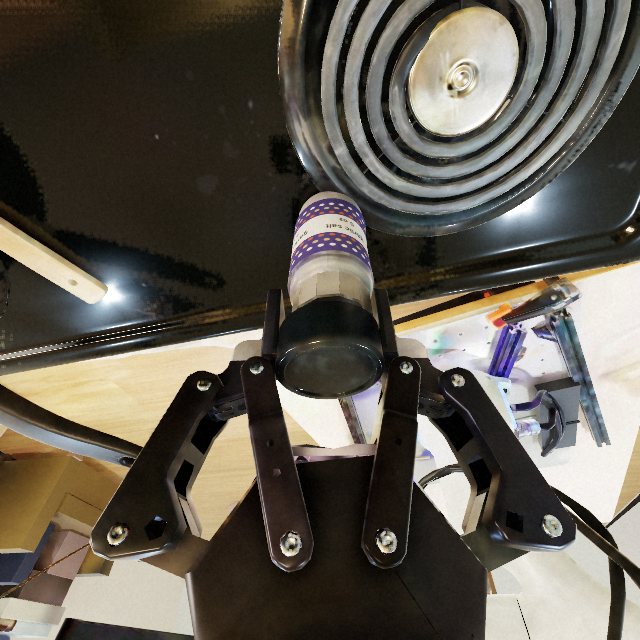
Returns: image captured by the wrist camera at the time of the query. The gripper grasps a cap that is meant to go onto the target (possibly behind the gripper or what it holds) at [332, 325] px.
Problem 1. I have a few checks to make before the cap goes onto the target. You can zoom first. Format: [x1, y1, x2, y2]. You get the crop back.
[250, 240, 420, 410]
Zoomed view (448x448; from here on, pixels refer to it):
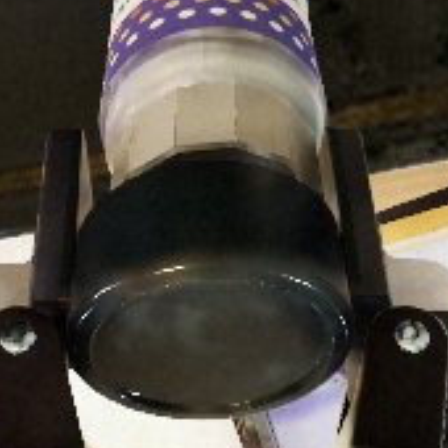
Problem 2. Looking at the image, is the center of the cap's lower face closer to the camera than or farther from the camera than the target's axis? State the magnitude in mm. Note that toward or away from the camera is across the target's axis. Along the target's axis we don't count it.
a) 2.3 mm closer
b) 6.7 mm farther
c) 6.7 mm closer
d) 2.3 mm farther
a
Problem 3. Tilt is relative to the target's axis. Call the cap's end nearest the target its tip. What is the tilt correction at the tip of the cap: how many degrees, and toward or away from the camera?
5° away from the camera
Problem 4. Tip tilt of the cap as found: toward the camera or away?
As found, the tip is tilted 5° toward the camera.
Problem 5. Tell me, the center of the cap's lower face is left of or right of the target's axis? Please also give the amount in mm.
Left, 1.5 mm
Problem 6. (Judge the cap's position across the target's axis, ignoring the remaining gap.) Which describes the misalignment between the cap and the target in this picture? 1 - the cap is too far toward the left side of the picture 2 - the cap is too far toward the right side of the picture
1
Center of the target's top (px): [217, 226]
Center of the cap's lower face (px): [209, 248]
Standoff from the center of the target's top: 7.9 mm
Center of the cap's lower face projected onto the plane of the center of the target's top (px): [208, 217]
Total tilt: 5°
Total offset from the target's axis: 2.7 mm
